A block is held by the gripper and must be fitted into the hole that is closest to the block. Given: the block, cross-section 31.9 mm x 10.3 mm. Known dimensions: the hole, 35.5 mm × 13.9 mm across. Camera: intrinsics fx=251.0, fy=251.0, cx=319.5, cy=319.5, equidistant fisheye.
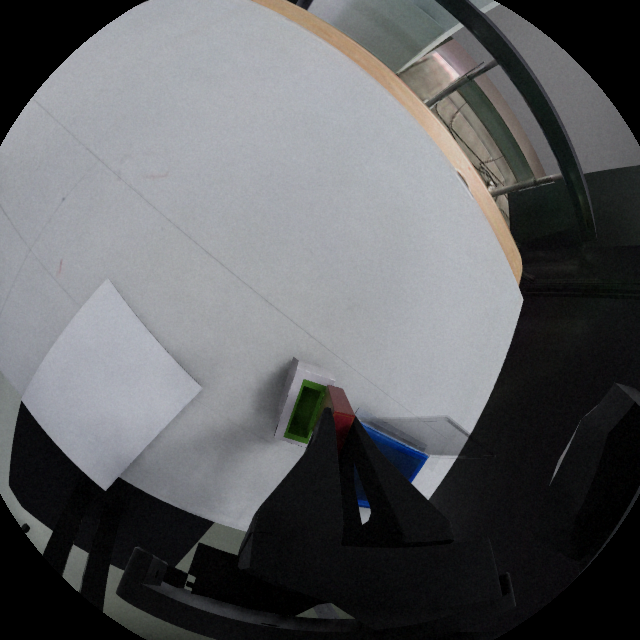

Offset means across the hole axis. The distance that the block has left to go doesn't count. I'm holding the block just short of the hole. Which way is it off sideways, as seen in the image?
Right.
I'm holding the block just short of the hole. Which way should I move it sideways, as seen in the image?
Left.
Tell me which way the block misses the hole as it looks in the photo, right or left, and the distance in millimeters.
Right, 14.1 millimeters
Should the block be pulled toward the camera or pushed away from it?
pushed
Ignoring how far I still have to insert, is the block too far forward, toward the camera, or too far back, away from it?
It's too far forward.
